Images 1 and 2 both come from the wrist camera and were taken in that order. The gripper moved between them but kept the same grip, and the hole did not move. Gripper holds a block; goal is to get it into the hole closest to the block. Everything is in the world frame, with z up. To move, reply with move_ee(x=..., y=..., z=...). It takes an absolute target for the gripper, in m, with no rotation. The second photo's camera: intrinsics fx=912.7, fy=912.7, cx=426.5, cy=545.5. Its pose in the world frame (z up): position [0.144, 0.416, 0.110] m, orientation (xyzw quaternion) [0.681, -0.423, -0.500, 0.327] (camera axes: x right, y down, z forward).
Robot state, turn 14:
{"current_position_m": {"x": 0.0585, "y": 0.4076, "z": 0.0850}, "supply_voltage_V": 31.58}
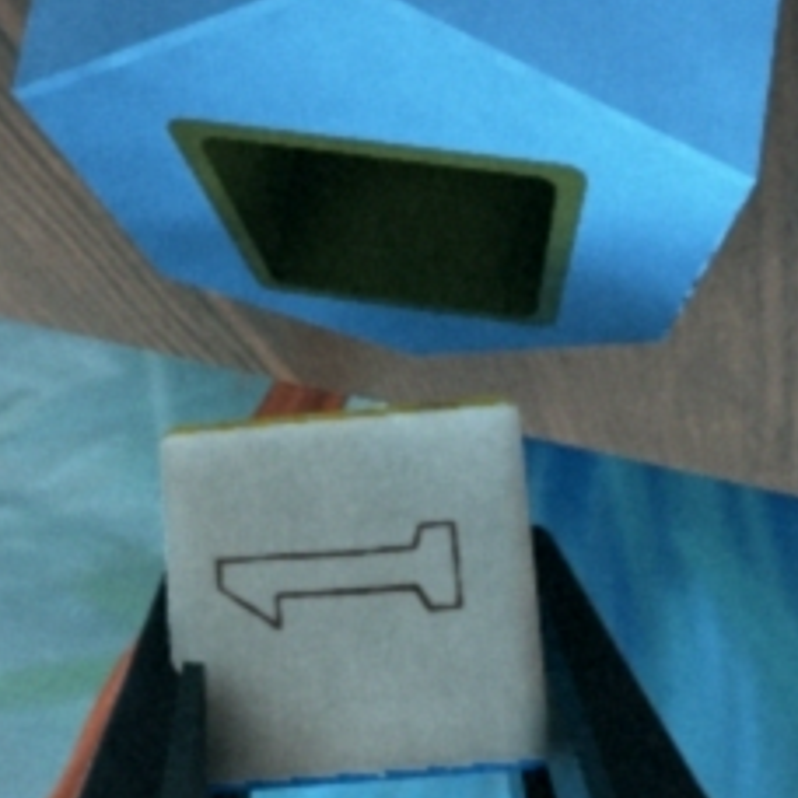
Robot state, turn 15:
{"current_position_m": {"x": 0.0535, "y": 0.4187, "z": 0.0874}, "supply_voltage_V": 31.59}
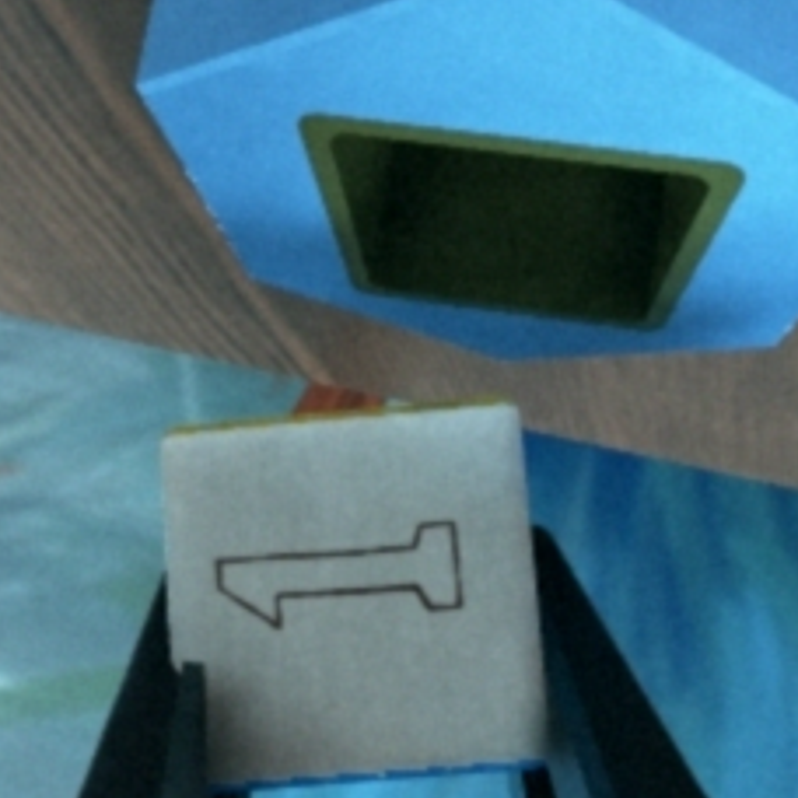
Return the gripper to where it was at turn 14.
move_ee(x=0.0585, y=0.4076, z=0.0850)
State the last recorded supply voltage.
31.59 V
